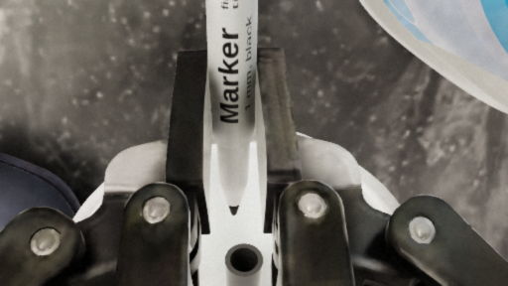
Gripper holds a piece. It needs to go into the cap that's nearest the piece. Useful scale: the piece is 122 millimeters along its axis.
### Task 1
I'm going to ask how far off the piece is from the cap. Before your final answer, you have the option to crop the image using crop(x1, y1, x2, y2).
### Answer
crop(150, 86, 350, 286)
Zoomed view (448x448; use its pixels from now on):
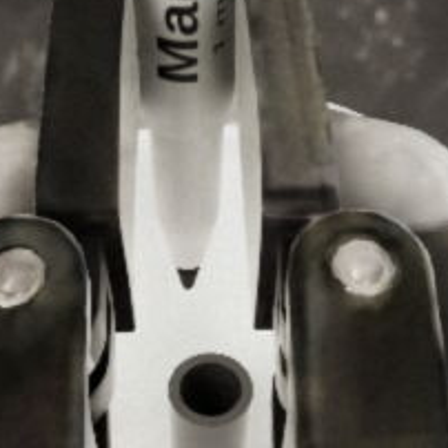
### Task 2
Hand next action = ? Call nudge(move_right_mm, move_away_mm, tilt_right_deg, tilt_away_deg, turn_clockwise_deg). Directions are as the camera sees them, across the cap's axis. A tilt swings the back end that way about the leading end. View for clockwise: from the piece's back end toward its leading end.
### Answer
nudge(3.4, 2.1, 1, 1, 0)
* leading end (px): [188, 287]
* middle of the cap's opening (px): [210, 389]
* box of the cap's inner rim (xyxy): [179, 362, 241, 416]
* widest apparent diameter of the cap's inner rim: 62 px
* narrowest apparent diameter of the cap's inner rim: 54 px
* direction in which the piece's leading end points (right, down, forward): [-0.02, 0.68, 0.74]
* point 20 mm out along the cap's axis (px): [212, 310]
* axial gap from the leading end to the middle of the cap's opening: 28.3 mm
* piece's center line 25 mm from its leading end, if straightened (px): [188, 160]
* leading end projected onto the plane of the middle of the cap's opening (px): [187, 401]
